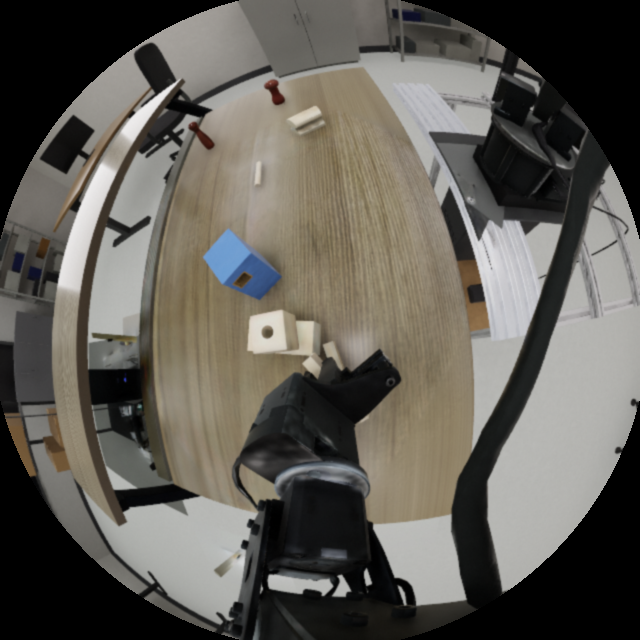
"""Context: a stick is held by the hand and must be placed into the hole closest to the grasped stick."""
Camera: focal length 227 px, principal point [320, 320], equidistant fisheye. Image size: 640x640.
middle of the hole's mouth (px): [242, 280]
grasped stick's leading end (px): [308, 357]
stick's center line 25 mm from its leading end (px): [329, 380]
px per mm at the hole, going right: 1.1
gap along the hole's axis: 89 mm
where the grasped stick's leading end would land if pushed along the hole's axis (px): [245, 283]

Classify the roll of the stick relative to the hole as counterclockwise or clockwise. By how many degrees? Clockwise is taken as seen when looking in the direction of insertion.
Can't tell exactly from this view: somewhere between 14° clockwise and 23° counterclockwise. A closer look or another angle would help.

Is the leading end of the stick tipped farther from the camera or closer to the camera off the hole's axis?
closer

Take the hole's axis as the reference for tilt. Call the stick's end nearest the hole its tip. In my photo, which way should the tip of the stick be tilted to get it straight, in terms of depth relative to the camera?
Away from the camera

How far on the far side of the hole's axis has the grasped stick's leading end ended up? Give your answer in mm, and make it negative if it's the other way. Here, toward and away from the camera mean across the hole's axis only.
+7

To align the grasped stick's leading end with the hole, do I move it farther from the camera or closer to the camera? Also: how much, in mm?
7 mm closer

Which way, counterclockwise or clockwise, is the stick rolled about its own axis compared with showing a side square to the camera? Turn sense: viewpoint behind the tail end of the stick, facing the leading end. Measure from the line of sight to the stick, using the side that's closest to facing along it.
counterclockwise
